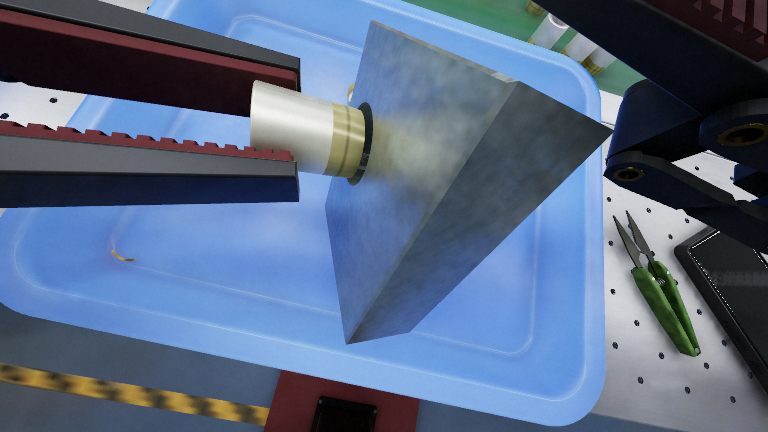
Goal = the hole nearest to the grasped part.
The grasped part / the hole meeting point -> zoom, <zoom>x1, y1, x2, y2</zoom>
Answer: <zoom>200, 60, 410, 270</zoom>
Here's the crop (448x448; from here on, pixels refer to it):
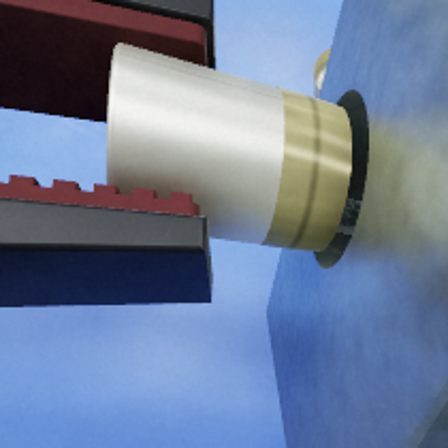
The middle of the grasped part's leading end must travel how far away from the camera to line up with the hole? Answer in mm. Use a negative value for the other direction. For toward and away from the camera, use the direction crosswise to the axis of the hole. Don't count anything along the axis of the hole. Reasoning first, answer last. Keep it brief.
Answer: Leading end at (325, 181), hole at (334, 182)
Gap along the axis ≈ 1.1 mm
Pushed straight in, it lands at (332, 182)
Its miss has a component of 3.0 px further from the camera
Scale that way ≈ 1.79 px/mm
Offset = 3.0 / 1.79 = 1.7 mm
Answer: -1.7
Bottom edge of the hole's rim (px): (321, 267)
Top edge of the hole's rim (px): (350, 90)
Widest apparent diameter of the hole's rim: 181 px
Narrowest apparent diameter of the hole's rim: 52 px
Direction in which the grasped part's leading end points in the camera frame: [0.89, 0.05, 0.45]
